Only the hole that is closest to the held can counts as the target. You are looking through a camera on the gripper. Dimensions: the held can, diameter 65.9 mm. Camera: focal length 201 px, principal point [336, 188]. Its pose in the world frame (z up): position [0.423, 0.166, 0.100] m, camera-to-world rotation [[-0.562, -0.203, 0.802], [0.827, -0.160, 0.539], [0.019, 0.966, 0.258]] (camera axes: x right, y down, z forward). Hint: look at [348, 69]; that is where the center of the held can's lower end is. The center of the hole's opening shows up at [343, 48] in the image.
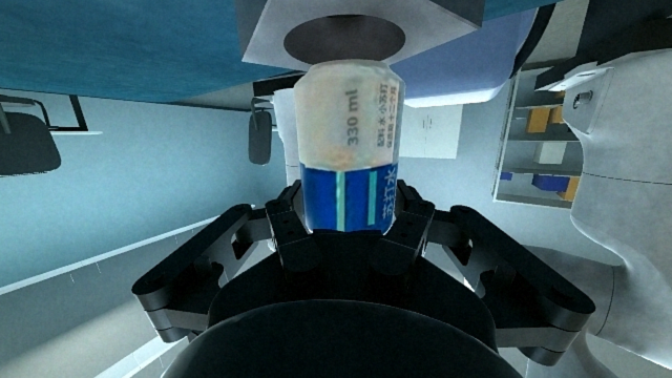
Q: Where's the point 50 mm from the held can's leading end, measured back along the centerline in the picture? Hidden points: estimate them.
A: [348, 153]
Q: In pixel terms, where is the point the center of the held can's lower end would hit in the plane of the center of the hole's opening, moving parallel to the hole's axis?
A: [348, 49]
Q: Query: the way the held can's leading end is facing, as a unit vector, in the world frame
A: [-0.08, -0.05, -1.00]
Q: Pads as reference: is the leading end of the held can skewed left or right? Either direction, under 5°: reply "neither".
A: neither
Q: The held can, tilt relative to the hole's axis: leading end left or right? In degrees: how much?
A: 0°
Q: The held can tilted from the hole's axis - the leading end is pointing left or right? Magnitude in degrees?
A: 0°
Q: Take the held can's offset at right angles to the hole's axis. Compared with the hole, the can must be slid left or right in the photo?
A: Left
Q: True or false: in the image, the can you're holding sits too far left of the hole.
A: False
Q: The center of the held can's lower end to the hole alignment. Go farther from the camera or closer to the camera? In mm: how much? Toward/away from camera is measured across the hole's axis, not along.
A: Closer, 1.4 mm
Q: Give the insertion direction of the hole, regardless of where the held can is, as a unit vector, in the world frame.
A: [0.00, 0.00, -1.00]
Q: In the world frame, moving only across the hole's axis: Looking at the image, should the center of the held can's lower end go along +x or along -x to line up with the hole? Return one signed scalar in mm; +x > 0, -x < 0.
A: 0.6
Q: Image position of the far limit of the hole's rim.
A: [344, 67]
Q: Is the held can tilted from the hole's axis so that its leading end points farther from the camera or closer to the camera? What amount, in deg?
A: Closer, 6°
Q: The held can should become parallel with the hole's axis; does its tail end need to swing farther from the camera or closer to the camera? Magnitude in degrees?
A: Closer, 6°
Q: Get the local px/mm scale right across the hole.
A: 1.8
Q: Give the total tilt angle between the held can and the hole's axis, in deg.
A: 6°
